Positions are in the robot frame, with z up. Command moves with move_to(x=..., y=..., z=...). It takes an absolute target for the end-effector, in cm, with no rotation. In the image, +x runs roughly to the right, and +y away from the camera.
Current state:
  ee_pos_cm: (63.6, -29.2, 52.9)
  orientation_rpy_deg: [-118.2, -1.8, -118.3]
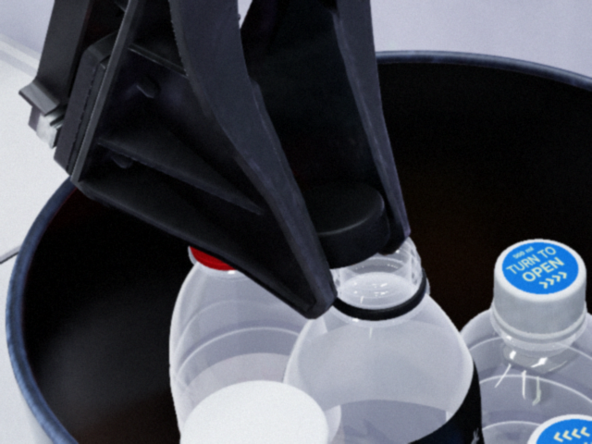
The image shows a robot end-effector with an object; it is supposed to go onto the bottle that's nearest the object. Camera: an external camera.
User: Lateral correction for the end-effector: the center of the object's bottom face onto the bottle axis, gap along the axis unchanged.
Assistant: move_to(x=64.5, y=-28.6, z=52.9)

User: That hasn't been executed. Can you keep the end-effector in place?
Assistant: move_to(x=63.6, y=-29.2, z=52.9)
